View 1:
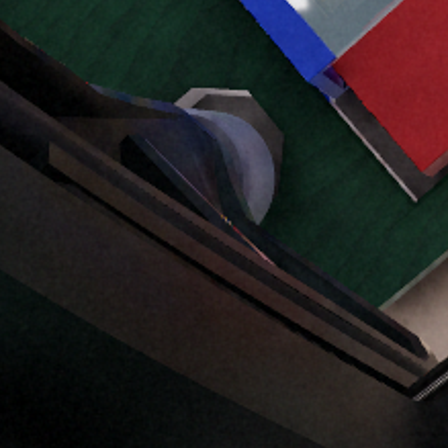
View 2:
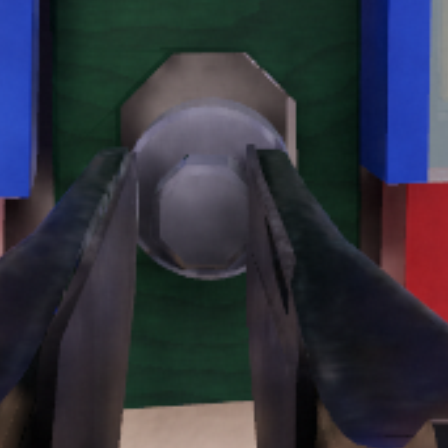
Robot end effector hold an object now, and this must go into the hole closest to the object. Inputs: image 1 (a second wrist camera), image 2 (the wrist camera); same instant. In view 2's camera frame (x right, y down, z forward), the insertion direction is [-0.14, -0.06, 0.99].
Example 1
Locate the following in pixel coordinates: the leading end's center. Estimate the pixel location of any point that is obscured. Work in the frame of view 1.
[214, 178]

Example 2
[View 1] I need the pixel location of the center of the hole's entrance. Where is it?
[209, 159]

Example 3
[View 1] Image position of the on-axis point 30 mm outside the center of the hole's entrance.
[146, 142]

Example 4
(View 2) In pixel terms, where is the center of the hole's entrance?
[210, 142]

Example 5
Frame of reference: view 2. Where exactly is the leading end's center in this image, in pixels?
[210, 177]

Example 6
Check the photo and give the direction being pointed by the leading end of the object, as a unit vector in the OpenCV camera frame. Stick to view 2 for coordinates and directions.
[0.00, -0.05, 1.00]

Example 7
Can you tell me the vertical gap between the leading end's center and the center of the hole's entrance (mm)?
4.3

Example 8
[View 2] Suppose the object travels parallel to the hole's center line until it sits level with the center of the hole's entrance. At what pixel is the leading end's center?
[207, 172]

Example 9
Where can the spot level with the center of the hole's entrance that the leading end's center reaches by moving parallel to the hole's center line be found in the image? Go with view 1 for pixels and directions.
[222, 180]

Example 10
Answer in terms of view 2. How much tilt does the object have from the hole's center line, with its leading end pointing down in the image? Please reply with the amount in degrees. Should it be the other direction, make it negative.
0

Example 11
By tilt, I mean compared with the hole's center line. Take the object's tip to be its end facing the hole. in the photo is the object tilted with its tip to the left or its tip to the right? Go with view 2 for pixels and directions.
right

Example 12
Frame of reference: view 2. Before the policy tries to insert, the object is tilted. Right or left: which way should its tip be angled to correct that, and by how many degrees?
Left, 8 degrees

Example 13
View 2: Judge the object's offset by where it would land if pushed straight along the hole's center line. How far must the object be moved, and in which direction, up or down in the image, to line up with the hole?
5.0 mm up

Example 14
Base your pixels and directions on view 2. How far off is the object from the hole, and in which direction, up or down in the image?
5.0 mm down

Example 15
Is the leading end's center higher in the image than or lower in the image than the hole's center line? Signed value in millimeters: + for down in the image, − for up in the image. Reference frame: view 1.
+3.4

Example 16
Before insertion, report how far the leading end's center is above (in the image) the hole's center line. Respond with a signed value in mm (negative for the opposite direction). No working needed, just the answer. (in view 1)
-3.4

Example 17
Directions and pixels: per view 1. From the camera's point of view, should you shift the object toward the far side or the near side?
The far side

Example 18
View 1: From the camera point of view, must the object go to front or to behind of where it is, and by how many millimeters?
To behind, 3.7 mm
